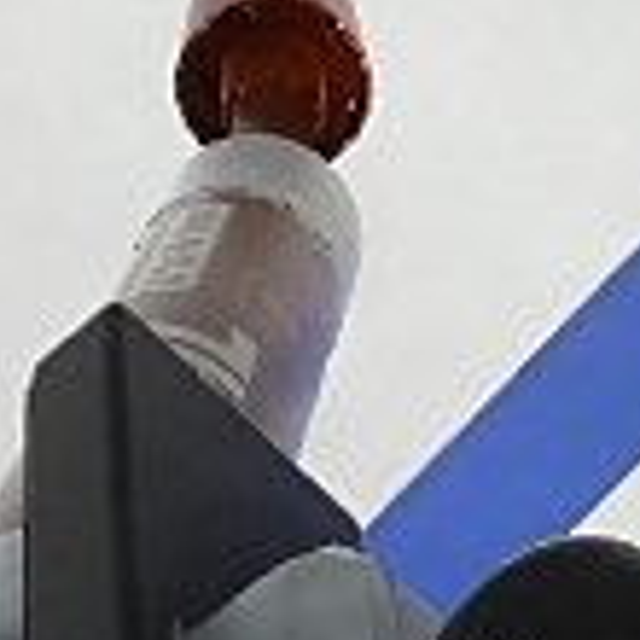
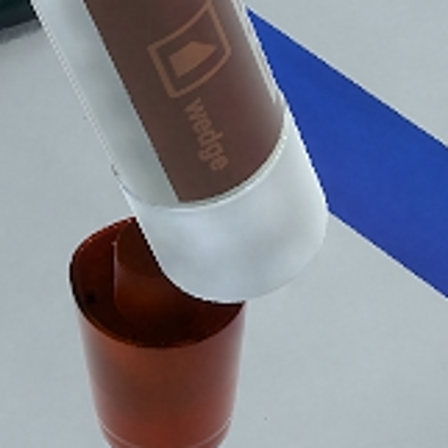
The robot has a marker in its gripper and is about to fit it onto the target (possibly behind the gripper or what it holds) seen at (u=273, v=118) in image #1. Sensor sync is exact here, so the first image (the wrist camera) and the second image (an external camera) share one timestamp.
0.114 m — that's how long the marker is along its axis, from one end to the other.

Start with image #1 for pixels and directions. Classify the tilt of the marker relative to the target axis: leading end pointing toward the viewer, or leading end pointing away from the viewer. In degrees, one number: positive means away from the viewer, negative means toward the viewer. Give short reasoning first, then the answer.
Leading end at (262, 231)
30 mm back along its center line: (209, 352)
If it were straight, that would be at (264, 442)
The difference has a component of 79.6 px toward the viewer
At about 11.41 px/mm, that's 79.6 / 11.41 = 7.0 mm
Its back end leans asin(7.0 / 30) = 13° that way, so its leading end points away from the viewer
So: +13
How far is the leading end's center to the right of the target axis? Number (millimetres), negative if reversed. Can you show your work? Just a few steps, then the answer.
Leading end at (262, 231), target at (273, 118)
Gap along the axis ≈ 5.1 mm
Pushed straight on, it lands at (262, 201)
Its miss has a component of 12.9 px to the left
Scale that way ≈ 11.18 px/mm
Offset = 12.9 / 11.18 = 1.2 mm
So: -1.2
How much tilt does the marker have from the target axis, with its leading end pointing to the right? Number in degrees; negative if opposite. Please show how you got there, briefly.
Leading end at (262, 231)
30 mm back along its center line: (209, 352)
If it were straight, that would be at (264, 442)
The difference has a component of 53.8 px to the left
At about 13.22 px/mm, that's 53.8 / 13.22 = 4.1 mm
Its back end leans asin(4.1 / 30) = 8° that way, so its leading end points to the right
So: +8
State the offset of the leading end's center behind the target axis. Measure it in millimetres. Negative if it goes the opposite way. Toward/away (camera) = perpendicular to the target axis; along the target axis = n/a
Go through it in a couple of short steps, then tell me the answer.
Image #1: leading end at (262, 231), target at (273, 118)
Image #2: leading end at (240, 228), target at (159, 244)
Let g be the gap along the axis, d the offset away from image #1's camera, and s the offset to the right in image #1
s ≈ -1.2 mm
In image #1 it looks 9.8 mm out along the axis: 0.48 g + 0.88 d = 9.8
In image #2 it looks 1.4 mm out along the axis: 0.65 g - 0.12 d + 0.75 s = 1.4
Solving: g = 5.1 mm, d = 8.4 mm
So: +8.4
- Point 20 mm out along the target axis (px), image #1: (276, 238)
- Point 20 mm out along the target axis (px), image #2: (154, 109)
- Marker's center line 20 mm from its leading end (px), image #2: (188, 111)
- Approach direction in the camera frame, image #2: [0.08, 0.70, 0.70]
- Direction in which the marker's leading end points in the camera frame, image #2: [0.33, 0.60, 0.73]
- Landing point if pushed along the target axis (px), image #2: (240, 261)
